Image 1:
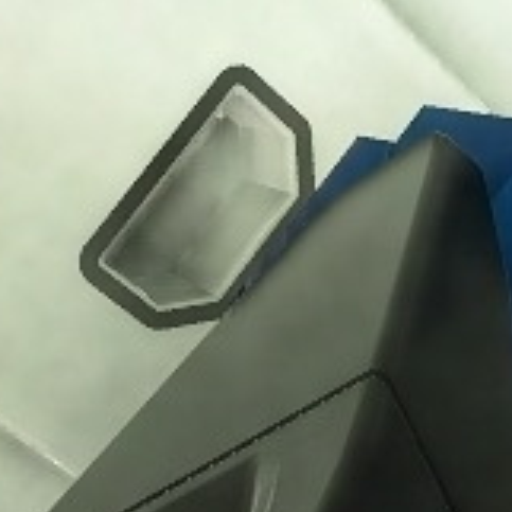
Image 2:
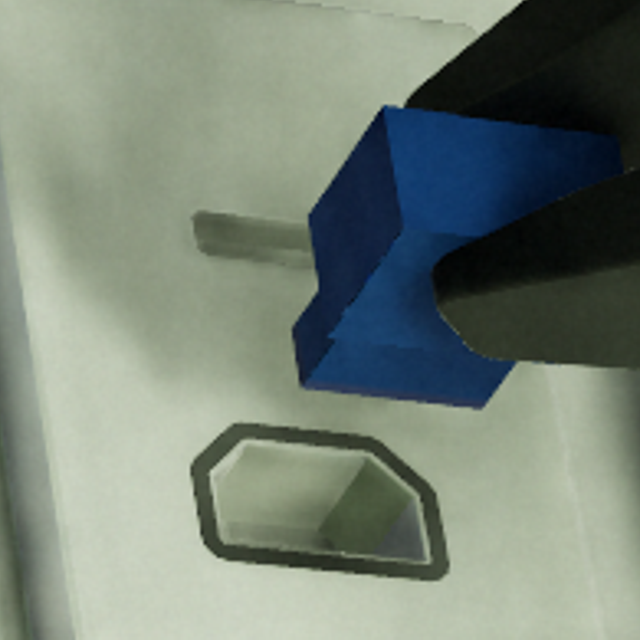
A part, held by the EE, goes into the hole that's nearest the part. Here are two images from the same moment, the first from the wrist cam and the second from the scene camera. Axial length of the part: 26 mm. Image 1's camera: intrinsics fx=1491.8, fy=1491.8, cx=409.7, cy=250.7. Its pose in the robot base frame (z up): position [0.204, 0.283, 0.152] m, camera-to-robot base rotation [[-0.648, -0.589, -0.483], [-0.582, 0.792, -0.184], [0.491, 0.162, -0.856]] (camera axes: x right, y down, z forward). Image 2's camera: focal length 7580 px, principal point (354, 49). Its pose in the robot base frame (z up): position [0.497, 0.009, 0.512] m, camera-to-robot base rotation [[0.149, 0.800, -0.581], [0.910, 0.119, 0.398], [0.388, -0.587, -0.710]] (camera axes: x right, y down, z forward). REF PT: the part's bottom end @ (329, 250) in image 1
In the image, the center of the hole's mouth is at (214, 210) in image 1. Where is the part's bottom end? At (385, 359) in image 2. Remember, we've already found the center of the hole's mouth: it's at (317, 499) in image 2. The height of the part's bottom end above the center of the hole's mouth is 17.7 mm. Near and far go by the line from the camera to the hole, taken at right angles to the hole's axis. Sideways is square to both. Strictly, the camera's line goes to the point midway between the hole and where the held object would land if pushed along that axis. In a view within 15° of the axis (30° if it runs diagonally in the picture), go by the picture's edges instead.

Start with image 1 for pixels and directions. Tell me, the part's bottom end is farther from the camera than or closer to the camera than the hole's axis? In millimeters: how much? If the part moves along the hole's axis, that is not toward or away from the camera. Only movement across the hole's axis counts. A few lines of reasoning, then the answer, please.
Image 1: leading end at (329, 250), hole at (214, 210)
Image 2: leading end at (385, 359), hole at (317, 499)
Let g be the gap along the axis, d the offset away from image 1's camera, and s the offset downward in image 1
s ≈ -0.1 mm
In image 1 it looks 9.3 mm out along the axis: 0.4 g + 0.92 d = 9.3
In image 2 it looks 12.8 mm out along the axis: 0.67 g + 0.42 d + 0.62 s = 12.8
Solving: g = 17.7 mm, d = 2.4 mm
Final answer: farther, 2.4 mm
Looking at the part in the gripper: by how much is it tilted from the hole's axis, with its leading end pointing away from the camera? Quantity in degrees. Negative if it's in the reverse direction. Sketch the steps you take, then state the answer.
If it were straight, the part would be seen about 28° from end-on
It's seen about 28° from end-on
Its rear end leans 28 - 28 = 0°
Final answer: 0
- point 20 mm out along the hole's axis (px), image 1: (315, 246)
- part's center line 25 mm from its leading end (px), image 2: (506, 189)
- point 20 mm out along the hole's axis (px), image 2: (410, 367)
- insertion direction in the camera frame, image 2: [-0.39, 0.59, 0.71]
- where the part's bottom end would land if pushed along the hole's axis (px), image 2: (303, 475)
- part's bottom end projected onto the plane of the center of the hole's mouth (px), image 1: (239, 217)
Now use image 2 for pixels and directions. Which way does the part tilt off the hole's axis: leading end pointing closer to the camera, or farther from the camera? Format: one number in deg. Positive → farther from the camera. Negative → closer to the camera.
+1
